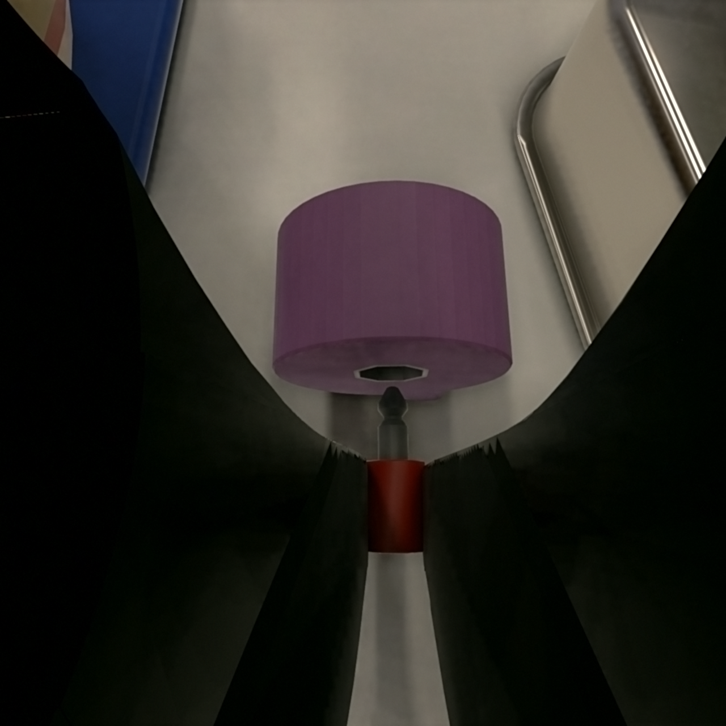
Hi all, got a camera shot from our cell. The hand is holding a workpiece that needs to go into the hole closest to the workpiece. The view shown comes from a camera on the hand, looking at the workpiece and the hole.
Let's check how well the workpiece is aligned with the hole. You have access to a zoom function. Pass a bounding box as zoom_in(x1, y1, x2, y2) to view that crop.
zoom_in(200, 300, 490, 590)
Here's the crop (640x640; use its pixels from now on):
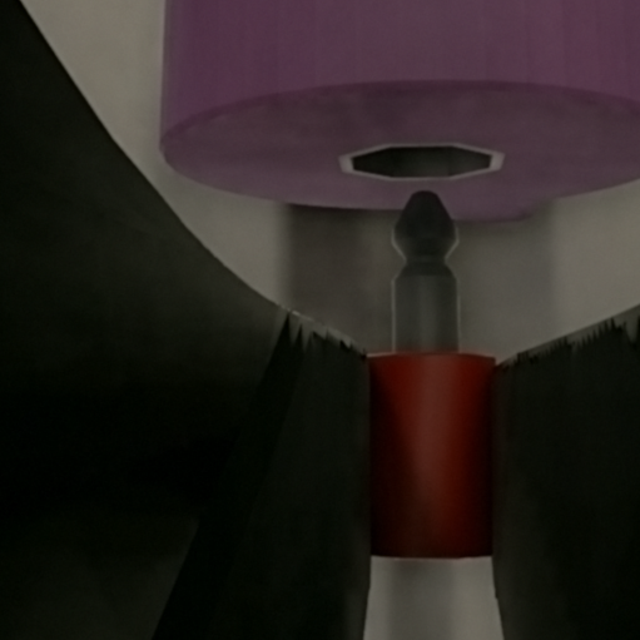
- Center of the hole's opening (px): [421, 163]
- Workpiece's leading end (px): [424, 192]
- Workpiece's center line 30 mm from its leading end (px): [429, 534]
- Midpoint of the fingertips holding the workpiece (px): [426, 339]
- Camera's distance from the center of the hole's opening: 9.8 cm
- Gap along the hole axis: 1.8 mm
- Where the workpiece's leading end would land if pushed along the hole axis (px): [423, 173]

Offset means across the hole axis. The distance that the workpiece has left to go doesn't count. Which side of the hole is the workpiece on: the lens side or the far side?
the far side
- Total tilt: 1.4 degrees
